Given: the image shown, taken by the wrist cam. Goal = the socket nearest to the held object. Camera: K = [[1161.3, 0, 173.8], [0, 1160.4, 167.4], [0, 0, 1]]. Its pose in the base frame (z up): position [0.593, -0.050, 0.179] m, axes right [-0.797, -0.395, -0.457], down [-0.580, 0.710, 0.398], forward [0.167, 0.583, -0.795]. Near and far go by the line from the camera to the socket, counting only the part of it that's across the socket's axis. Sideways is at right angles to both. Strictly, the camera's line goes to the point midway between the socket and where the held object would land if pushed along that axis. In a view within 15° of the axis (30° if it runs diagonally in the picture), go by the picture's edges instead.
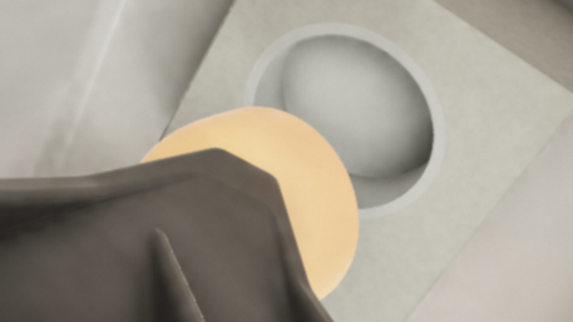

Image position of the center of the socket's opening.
(340,125)
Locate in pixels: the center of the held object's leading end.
(264,208)
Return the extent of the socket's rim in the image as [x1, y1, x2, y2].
[253, 34, 433, 209]
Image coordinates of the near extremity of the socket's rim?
(399,61)
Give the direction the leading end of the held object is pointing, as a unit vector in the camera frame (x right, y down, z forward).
[0.56, -0.23, 0.80]
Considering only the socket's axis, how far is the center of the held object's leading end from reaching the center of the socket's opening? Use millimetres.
37.7 mm
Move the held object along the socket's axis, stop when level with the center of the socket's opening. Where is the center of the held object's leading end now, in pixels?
(338,128)
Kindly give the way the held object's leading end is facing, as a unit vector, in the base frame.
[-0.18, 0.08, -0.98]
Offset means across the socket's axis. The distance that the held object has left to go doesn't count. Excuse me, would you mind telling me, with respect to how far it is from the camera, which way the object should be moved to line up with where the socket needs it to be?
Nearer the camera
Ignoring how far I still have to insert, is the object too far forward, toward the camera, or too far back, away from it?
It's too far back.
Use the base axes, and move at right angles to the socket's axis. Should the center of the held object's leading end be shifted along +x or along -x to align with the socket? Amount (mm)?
0.1 mm +x
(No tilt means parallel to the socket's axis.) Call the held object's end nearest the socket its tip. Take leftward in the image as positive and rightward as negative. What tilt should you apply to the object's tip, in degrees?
11°
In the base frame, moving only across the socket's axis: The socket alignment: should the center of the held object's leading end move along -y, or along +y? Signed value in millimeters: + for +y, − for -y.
-1.0
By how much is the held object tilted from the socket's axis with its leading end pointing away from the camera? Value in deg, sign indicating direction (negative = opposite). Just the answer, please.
3
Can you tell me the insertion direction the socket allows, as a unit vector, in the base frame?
[0.00, 0.00, -1.00]
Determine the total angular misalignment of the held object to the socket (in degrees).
11
